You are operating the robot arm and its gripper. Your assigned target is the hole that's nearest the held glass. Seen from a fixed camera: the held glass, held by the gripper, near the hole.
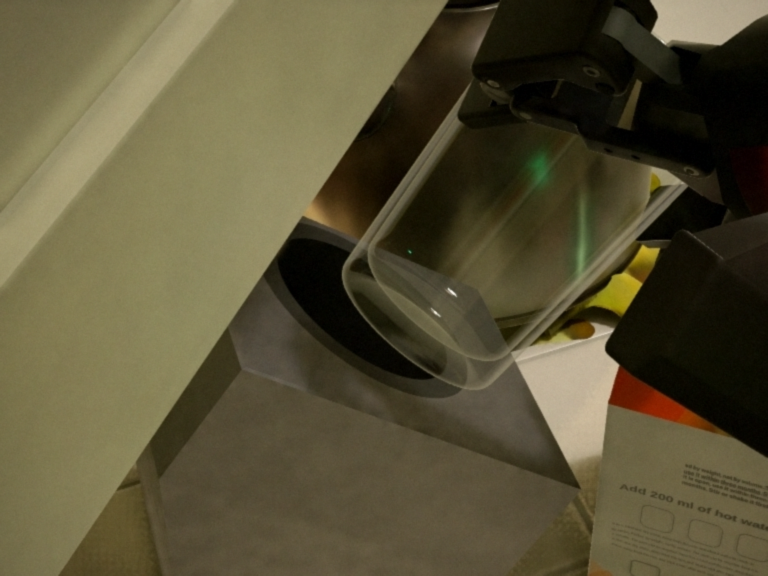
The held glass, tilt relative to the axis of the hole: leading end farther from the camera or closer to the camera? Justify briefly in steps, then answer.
Leading end at (412, 330)
50 mm back along its center line: (498, 226)
If it were straight, that would be at (493, 227)
The difference has a component of 5.1 px farther from the camera
At about 0.92 px/mm, that's 5.1 / 0.92 = 5.5 mm
Its tail end leans asin(5.5 / 50) = 6° that way, so its leading end points closer to the camera
Answer: closer

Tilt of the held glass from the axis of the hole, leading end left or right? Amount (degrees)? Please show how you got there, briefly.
Leading end at (412, 330)
50 mm back along its center line: (498, 226)
If it were straight, that would be at (493, 227)
The difference has a component of 3.3 px right
At about 2.84 px/mm, that's 3.3 / 2.84 = 1.2 mm
Its tail end leans asin(1.2 / 50) = 1° that way, so its leading end points left
Answer: 1° left

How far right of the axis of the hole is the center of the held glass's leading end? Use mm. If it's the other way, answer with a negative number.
+19.2

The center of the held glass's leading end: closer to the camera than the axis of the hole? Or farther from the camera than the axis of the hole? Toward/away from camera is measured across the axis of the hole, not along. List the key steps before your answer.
Leading end at (412, 330), hole at (363, 307)
Gap along the axis ≈ 6.6 mm
Pushed straight in, it lands at (401, 343)
Its miss has a component of 4.7 px closer to the camera
Scale that way ≈ 1.1 px/mm
Offset = 4.7 / 1.1 = 4.3 mm
Answer: closer
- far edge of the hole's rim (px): (388, 277)
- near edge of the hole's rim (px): (335, 340)
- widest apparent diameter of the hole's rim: 204 px
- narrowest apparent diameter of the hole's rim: 82 px
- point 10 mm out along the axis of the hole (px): (378, 287)
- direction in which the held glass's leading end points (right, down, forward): [-0.61, 0.74, 0.28]
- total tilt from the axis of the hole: 7°
